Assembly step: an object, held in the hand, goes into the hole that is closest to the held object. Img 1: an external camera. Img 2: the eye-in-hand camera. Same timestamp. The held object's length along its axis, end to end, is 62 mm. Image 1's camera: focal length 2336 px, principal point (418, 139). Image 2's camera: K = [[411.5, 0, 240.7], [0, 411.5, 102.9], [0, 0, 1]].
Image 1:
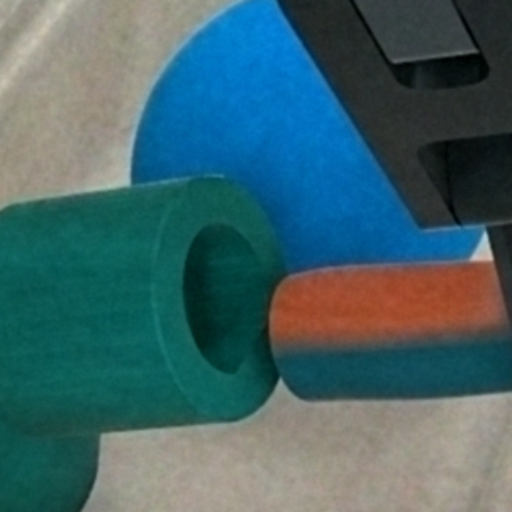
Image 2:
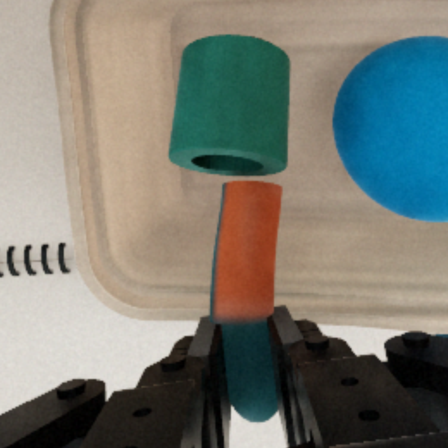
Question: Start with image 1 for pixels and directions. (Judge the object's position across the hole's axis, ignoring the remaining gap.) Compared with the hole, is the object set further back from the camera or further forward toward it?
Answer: Further back
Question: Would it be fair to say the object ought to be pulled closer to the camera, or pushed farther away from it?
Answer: pulled
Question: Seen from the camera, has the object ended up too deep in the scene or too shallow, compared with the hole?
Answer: Too deep
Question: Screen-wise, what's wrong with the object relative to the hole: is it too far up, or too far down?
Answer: It's too far down on the screen.
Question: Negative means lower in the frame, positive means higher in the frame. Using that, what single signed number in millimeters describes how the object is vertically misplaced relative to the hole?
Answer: -6.6 mm
